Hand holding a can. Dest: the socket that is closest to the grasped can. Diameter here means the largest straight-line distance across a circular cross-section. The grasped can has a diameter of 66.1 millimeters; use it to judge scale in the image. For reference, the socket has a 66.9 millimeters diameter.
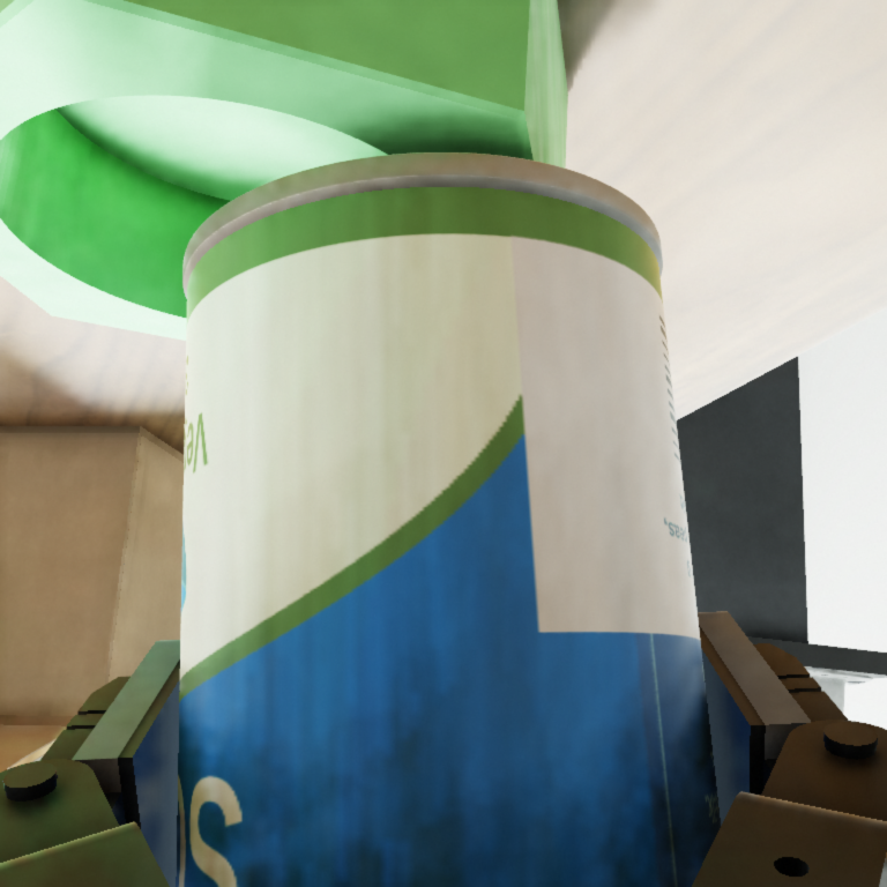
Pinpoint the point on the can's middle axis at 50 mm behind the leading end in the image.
(440, 633)
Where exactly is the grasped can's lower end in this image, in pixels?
(423, 275)
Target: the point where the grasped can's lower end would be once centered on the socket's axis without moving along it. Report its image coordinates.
(230, 266)
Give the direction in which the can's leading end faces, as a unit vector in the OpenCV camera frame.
[-0.05, -0.96, 0.27]
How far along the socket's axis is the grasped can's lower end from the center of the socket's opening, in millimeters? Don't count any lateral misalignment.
4.5 mm
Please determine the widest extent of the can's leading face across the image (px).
477 px
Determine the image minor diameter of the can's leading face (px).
205 px
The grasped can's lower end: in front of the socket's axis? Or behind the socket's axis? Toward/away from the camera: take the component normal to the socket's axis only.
In front
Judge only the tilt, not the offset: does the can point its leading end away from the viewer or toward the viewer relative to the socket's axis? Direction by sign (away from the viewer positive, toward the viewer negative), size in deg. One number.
-1
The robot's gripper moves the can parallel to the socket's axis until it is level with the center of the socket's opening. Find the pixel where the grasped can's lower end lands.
(425, 247)
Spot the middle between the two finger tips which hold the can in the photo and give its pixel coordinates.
(445, 690)
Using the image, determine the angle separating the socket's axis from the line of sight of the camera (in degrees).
63°
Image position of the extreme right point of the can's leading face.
(647, 280)
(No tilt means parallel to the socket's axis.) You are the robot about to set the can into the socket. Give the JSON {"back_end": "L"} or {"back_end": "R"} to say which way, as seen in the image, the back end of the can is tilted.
{"back_end": "R"}
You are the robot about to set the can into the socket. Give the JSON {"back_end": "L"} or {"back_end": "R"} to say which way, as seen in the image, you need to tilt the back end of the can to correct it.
{"back_end": "L"}
